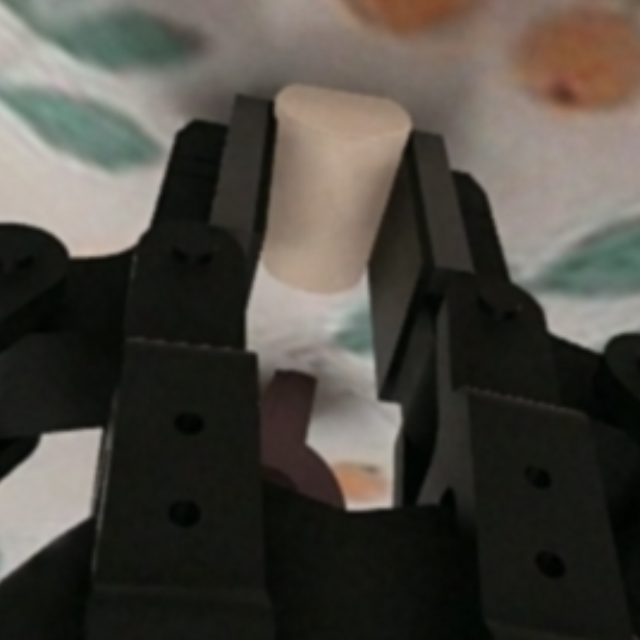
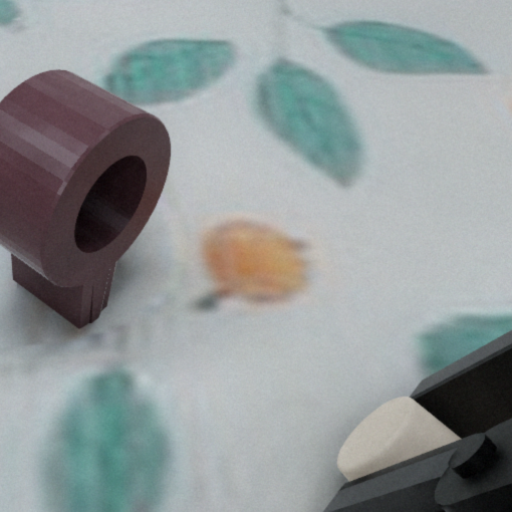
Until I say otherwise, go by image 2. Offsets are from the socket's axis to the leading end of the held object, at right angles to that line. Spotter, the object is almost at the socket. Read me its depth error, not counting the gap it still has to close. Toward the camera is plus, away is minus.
-10.9 mm
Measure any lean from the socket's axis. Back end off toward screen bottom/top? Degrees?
Toward screen bottom, 11.9°
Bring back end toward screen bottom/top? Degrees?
Toward screen top, 11.9°
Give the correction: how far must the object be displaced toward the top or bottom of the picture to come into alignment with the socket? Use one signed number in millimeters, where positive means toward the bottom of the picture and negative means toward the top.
-8.2 mm
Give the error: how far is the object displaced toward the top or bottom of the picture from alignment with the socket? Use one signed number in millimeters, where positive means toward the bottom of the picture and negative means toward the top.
+8.2 mm
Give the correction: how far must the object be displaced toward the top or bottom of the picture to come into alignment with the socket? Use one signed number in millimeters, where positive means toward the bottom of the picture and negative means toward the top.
-8.2 mm
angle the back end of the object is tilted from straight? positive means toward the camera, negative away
-18.7°
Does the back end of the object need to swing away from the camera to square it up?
No
